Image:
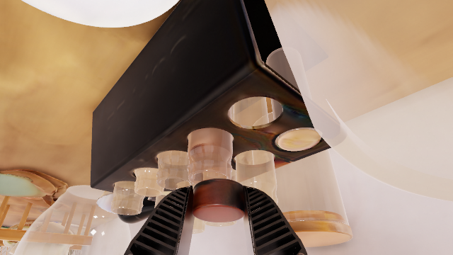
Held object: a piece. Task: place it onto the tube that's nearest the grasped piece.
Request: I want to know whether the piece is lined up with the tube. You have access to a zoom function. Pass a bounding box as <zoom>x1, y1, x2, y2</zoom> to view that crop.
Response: <zoom>160, 130, 280, 250</zoom>
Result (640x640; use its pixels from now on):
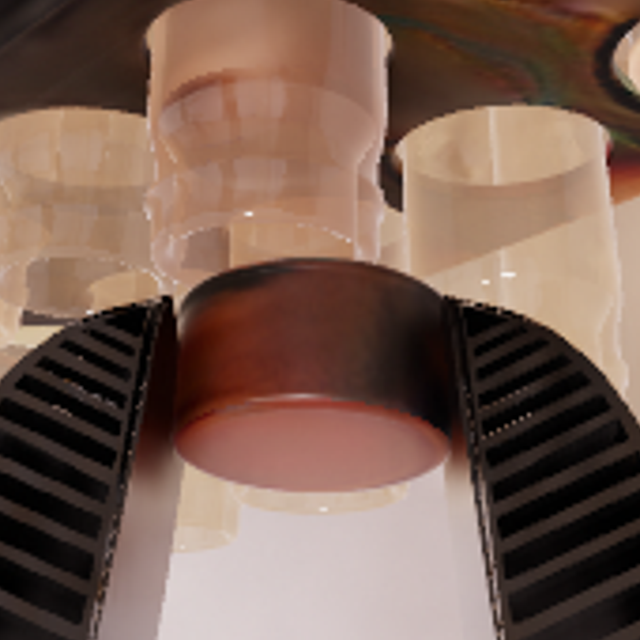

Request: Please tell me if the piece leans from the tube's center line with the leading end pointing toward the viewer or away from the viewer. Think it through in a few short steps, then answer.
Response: If it were straight, the piece would be seen about 71° from end-on
It's seen about 66° from end-on
Its rear end leans 71 - 66 = 5° toward the viewer, so its leading end points away from the viewer
Answer: away

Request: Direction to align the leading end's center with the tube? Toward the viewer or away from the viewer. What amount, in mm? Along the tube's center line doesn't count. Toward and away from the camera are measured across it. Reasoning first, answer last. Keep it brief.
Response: Leading end at (316, 317), tube at (264, 263)
Gap along the axis ≈ 5.7 mm
Pushed straight on, it lands at (316, 269)
Its miss has a component of 5.7 px away from the viewer
Scale that way ≈ 3.21 px/mm
Offset = 5.7 / 3.21 = 1.8 mm
Answer: 1.8 mm toward

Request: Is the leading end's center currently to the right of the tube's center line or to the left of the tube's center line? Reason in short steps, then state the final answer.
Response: Leading end at (316, 317), tube at (264, 263)
Gap along the axis ≈ 5.7 mm
Pushed straight on, it lands at (316, 269)
Its miss has a component of 52.4 px to the right
Scale that way ≈ 8.79 px/mm
Offset = 52.4 / 8.79 = 6.0 mm
Answer: right

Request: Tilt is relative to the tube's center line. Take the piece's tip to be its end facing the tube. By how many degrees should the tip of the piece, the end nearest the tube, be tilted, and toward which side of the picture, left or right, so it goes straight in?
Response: 2° to the left

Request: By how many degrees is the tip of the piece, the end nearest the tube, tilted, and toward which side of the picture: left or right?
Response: 2° to the right

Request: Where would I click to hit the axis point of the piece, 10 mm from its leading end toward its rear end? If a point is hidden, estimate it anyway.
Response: (313, 406)

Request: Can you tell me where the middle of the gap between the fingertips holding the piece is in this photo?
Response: (311, 342)

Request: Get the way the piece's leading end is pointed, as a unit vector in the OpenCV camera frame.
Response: [0.01, -0.79, 0.61]

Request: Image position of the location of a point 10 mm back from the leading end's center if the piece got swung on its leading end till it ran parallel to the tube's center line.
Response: (316, 408)

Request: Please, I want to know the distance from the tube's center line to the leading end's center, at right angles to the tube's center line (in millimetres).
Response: 6.2
